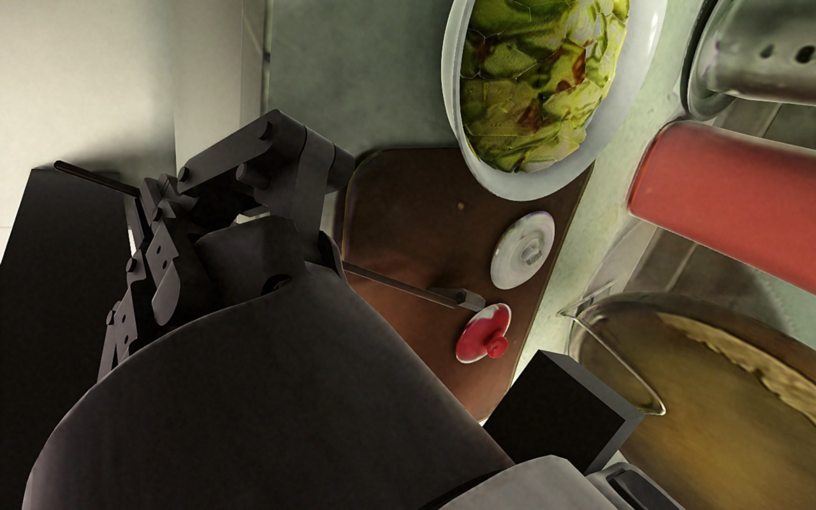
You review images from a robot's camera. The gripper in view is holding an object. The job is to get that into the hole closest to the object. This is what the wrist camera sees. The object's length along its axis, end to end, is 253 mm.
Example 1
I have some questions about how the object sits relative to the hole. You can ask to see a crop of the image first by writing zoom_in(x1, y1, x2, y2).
zoom_in(390, 260, 490, 360)
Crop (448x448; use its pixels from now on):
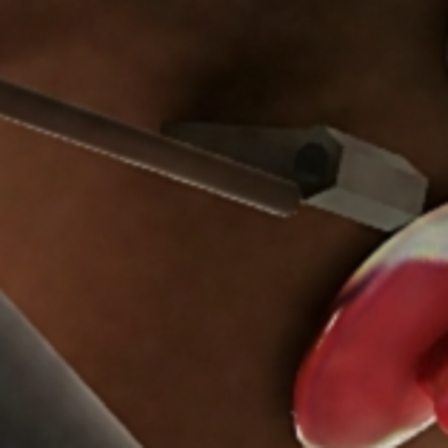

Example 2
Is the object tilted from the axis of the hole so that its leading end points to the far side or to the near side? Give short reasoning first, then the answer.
If it were straight, the object would be seen about 35° from end-on
It's seen about 39° from end-on
Its tail end leans 39 - 35 = 4° to the far side, so its leading end points to the near side
Answer: near side
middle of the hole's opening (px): [311, 162]
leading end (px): [293, 201]
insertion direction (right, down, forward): [0.64, 0.28, 0.71]
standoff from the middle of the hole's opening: 1.6 mm
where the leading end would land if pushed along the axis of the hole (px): [298, 203]
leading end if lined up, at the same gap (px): [306, 160]
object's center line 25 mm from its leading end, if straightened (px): [212, 173]
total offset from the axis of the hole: 7.7 mm
